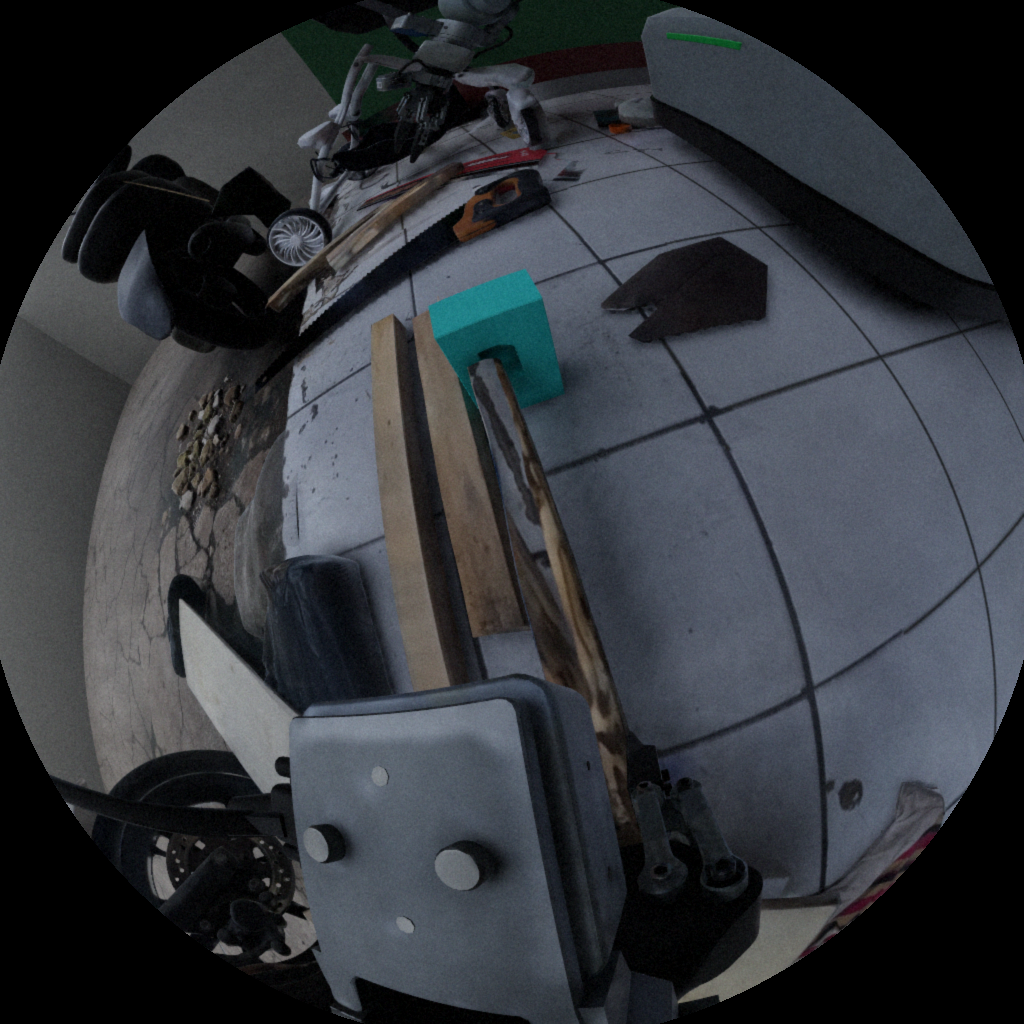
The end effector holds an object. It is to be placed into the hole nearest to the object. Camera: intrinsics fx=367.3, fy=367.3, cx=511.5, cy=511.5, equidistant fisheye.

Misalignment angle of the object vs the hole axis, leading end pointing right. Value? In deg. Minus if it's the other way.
0

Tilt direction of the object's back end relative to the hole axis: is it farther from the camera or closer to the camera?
farther

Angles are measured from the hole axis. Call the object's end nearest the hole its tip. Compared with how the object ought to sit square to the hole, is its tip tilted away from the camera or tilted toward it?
Toward it

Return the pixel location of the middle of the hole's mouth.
[501, 365]

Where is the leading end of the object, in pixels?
[489, 375]

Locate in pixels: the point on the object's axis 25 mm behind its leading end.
[499, 405]

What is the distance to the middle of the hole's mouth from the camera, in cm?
24.0 cm

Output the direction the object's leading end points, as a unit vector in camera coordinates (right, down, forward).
[-0.27, -0.91, 0.31]

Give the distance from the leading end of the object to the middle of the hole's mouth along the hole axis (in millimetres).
5

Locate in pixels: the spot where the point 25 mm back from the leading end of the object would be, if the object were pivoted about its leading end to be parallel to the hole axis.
[498, 404]

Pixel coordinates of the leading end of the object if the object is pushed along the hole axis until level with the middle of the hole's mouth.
[487, 370]

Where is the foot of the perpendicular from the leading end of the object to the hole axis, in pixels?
[503, 370]
